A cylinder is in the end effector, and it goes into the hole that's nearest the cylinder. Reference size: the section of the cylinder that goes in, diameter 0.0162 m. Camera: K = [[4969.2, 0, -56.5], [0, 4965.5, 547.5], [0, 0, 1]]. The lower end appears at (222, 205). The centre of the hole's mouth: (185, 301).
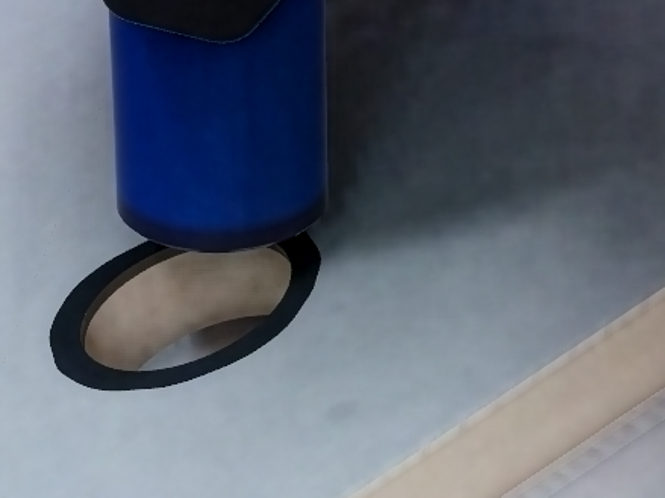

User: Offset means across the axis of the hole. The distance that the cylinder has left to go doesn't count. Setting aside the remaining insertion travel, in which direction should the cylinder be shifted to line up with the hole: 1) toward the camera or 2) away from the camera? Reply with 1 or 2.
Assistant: 1
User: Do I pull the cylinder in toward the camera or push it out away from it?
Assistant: Pull it in toward the camera, 3.6 mm.
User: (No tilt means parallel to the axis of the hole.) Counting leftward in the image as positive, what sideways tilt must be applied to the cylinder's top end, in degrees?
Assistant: 18°
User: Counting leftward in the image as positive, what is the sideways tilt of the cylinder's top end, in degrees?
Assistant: -18°
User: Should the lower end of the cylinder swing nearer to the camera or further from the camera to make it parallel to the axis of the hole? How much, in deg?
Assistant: 0°
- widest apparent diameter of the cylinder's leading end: 211 px
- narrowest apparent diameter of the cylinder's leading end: 99 px
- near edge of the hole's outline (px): (207, 356)
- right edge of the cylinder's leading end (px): (325, 192)
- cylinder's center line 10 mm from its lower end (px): (218, 88)
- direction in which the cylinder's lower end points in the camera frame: [0.06, 0.85, 0.53]
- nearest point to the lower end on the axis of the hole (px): (165, 255)
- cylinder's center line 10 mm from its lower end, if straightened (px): (178, 99)
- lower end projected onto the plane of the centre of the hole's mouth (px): (241, 252)
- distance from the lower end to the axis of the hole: 6.5 mm
